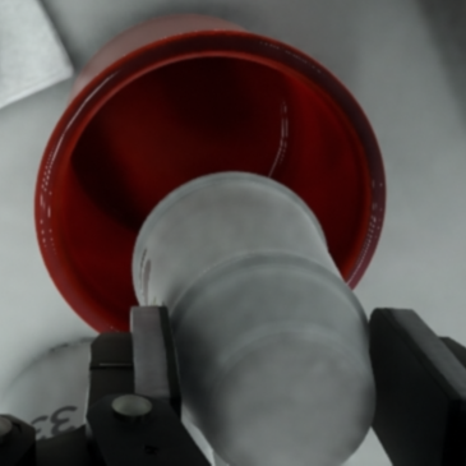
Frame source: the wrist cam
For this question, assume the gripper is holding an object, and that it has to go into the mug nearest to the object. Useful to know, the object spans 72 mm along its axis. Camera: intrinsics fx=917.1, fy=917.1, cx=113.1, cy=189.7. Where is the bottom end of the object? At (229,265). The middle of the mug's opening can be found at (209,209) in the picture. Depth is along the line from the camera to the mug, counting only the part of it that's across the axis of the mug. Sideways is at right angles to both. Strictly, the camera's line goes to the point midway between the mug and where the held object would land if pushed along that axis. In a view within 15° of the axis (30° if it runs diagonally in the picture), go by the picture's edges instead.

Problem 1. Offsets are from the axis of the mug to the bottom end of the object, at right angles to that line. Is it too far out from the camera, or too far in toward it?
Too far out from the camera, 4.8 mm.
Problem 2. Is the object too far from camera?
Yes
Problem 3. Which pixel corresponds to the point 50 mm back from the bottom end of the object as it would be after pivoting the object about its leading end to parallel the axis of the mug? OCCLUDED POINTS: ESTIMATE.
(272,374)
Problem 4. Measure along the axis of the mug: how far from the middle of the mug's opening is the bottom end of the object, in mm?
25.8 mm
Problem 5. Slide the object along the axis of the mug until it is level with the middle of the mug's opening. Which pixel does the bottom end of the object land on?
(213,226)
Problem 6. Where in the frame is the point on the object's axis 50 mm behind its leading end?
(267,356)
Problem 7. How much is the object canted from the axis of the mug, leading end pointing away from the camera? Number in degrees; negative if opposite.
4
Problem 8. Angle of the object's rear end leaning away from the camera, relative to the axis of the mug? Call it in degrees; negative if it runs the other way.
-4
